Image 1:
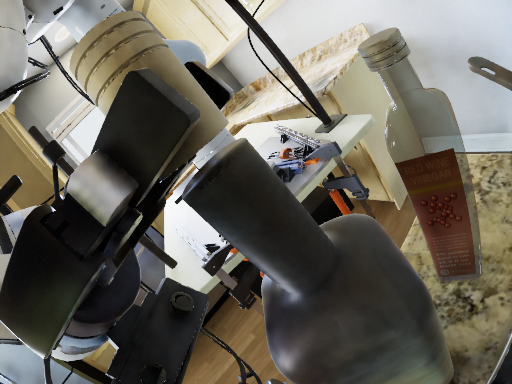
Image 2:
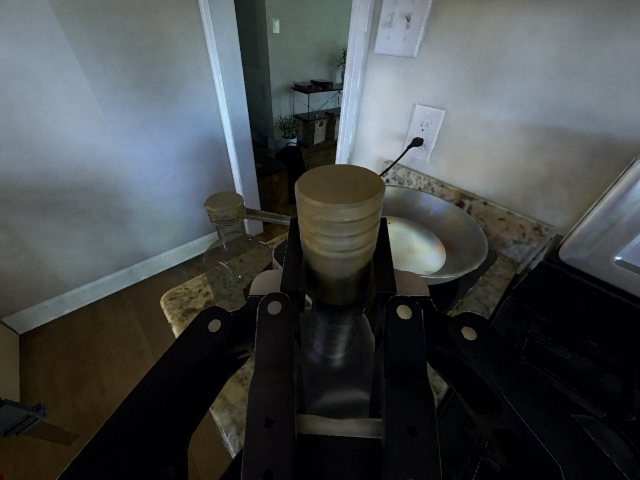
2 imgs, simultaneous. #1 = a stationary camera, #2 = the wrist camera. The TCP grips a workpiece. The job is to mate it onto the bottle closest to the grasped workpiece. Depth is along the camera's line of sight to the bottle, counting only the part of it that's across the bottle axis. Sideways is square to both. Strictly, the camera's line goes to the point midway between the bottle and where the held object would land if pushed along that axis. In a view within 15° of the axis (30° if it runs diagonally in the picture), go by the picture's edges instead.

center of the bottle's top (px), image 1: (212, 167)
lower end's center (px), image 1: (194, 151)
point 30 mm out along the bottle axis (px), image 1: (150, 99)
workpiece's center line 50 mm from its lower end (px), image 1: (106, 44)
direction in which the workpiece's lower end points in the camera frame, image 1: [0.61, 0.73, 0.31]
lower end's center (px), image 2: (337, 278)
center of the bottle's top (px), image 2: (341, 284)
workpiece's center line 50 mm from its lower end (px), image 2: (339, 184)
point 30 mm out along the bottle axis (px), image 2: (349, 240)
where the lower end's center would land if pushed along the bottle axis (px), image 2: (335, 288)
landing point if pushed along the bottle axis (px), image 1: (209, 166)
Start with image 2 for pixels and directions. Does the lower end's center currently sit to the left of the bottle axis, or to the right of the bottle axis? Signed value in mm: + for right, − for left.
-3
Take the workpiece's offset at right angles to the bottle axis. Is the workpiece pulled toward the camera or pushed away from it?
pulled
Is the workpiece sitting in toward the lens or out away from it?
in
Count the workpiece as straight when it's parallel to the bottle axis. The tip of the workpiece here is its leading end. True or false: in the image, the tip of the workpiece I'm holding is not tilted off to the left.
True
